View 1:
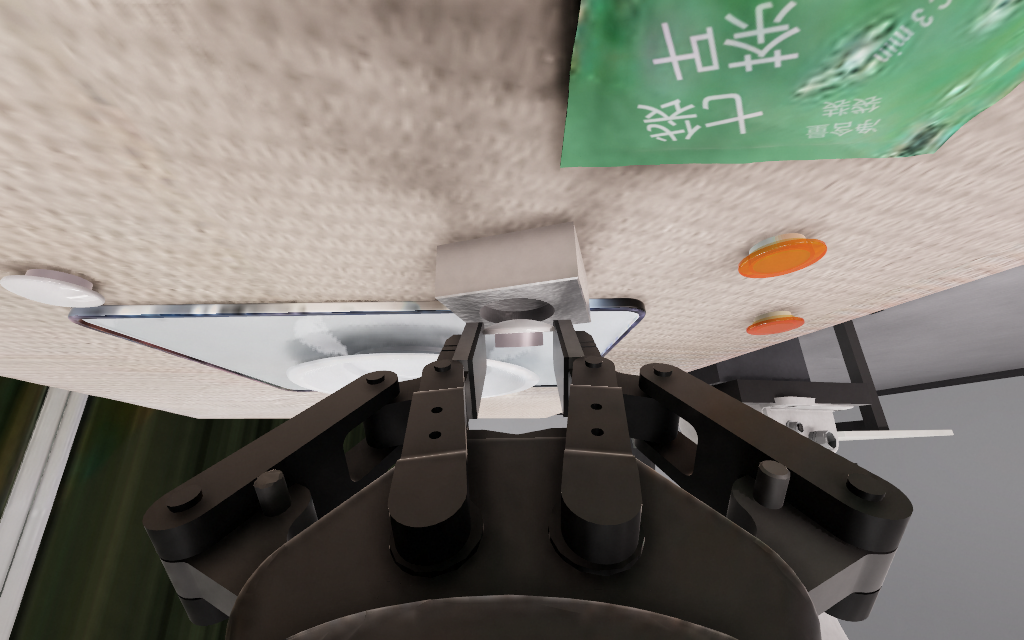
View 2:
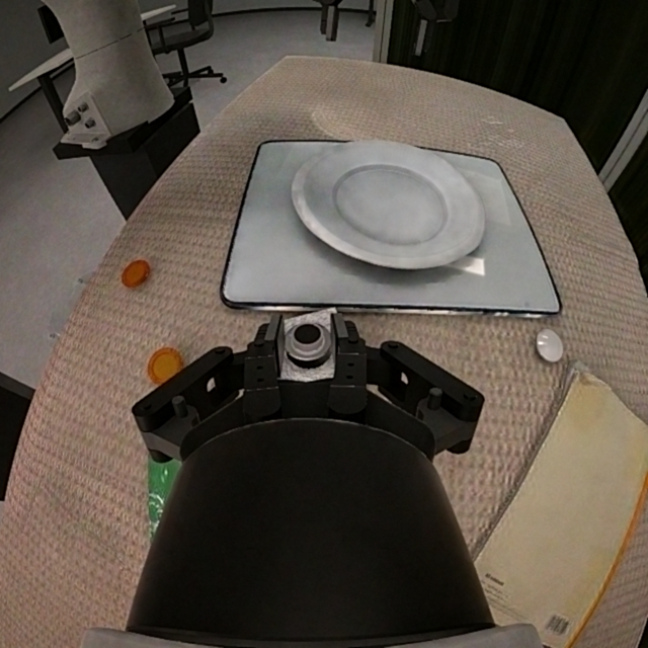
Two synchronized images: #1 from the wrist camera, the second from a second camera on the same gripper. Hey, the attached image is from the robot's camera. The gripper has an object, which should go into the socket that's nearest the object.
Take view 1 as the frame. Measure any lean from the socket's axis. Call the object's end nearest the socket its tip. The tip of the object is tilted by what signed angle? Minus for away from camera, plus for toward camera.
+17°
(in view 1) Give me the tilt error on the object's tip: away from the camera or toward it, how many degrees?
Toward the camera, 17°
